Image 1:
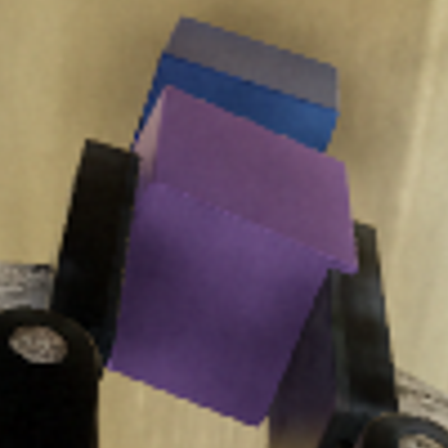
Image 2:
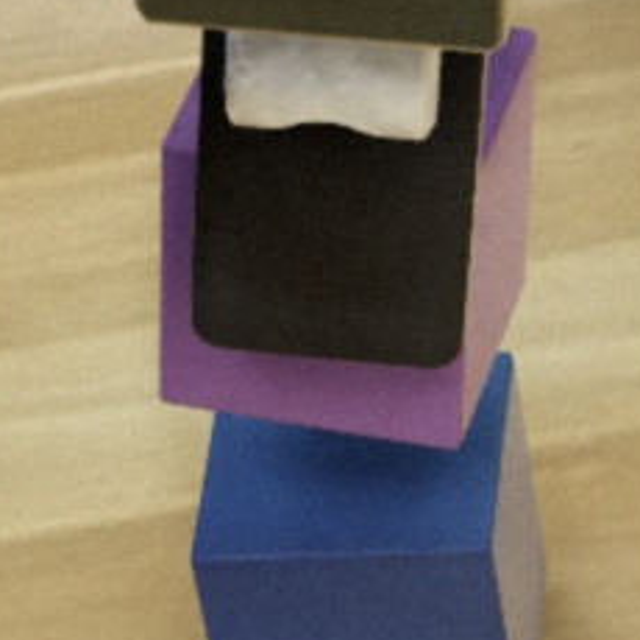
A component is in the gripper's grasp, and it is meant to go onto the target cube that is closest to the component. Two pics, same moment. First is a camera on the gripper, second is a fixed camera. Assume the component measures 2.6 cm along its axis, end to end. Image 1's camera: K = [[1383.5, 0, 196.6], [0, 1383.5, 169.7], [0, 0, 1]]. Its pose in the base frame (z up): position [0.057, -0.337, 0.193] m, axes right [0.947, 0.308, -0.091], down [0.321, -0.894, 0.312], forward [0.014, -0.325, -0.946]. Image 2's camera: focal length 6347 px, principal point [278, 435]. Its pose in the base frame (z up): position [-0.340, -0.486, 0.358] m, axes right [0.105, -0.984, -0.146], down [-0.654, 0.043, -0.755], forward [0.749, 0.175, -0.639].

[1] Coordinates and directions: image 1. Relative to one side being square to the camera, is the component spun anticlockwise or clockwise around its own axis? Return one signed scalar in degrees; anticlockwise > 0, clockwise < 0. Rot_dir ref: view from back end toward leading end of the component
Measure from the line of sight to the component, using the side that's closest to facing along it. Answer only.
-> -23
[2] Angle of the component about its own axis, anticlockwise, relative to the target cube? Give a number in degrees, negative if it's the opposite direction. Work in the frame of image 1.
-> -8
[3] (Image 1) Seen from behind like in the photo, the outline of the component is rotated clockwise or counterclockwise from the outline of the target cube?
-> clockwise
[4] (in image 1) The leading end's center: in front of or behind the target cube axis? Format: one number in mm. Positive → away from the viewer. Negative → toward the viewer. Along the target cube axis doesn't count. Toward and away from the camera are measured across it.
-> 0.9
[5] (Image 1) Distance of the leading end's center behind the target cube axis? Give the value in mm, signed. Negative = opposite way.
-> 0.9
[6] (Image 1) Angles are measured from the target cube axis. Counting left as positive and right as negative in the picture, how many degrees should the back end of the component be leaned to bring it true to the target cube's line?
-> 5°
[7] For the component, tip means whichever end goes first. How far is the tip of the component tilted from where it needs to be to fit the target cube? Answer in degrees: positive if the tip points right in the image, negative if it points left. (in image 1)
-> -5°
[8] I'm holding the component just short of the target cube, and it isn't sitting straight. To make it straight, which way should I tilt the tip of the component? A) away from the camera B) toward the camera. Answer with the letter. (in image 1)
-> A
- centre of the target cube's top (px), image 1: [221, 167]
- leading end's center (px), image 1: [214, 201]
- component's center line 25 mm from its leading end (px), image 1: [208, 310]
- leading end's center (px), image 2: [344, 344]
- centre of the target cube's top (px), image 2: [353, 452]
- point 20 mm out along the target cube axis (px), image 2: [319, 269]
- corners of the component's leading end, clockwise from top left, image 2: [234, 239], [526, 285], [459, 454], [156, 405]
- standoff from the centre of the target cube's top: 11.6 mm
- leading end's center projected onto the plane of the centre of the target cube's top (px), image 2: [363, 449]
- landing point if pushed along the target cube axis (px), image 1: [221, 173]
